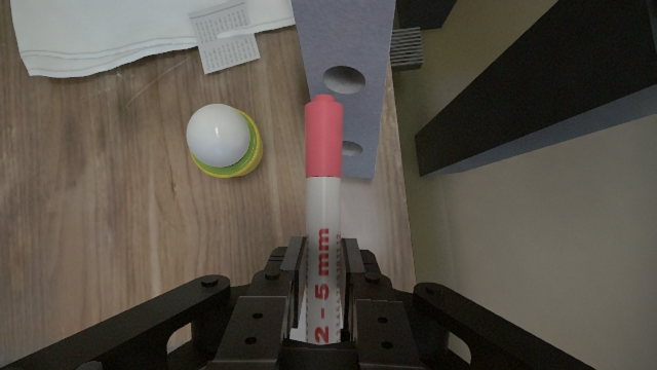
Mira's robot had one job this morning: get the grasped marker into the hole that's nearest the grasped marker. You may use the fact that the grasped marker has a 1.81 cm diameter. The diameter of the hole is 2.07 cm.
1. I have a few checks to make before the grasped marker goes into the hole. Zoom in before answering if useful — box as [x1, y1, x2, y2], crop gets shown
[220, 0, 470, 250]
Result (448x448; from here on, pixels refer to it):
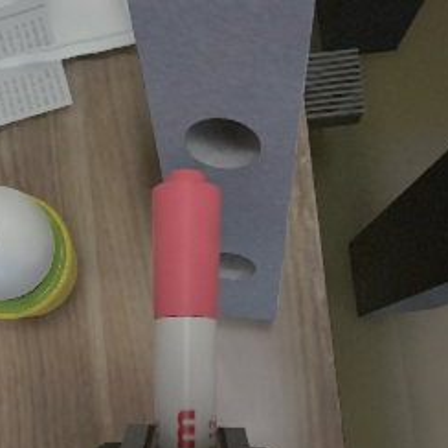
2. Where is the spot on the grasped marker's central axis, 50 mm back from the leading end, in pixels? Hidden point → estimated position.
(185, 365)
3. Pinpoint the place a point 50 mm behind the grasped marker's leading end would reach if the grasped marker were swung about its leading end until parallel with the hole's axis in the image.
(155, 352)
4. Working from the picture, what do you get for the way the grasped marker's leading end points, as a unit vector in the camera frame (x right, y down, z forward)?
[0.00, -0.99, 0.11]
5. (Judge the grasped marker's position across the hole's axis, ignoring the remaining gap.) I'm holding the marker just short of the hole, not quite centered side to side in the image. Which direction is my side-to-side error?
Leftward.
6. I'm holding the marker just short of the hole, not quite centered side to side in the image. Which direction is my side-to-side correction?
Rightward.
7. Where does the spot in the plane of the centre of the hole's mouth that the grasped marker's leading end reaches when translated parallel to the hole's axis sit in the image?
(192, 140)
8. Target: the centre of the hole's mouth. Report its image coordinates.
(222, 144)
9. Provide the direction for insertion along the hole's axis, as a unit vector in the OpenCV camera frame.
[0.14, -0.92, 0.36]
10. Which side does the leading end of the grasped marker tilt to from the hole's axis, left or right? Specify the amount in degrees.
Left, 9 degrees
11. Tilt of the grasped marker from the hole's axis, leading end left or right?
Left
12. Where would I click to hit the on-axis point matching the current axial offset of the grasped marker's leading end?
(217, 179)
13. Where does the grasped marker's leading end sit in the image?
(186, 174)
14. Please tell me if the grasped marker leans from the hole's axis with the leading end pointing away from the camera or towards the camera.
Towards
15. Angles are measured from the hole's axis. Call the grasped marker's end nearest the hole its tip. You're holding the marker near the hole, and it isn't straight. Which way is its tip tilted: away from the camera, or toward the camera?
toward
